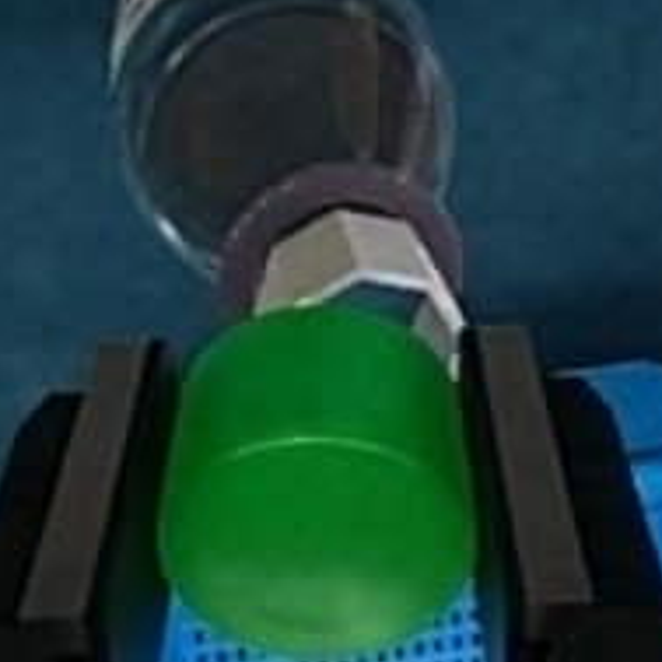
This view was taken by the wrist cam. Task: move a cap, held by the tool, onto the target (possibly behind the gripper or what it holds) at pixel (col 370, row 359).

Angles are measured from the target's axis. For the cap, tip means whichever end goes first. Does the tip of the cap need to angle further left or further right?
Further left
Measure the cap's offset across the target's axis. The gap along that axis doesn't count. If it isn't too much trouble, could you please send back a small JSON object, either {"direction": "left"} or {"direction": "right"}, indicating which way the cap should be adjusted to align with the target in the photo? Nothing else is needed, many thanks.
{"direction": "right"}
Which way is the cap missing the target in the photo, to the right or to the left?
It's missing it to the left.
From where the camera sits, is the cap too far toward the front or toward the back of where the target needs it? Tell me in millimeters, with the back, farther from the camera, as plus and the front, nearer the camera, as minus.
-5.1 mm
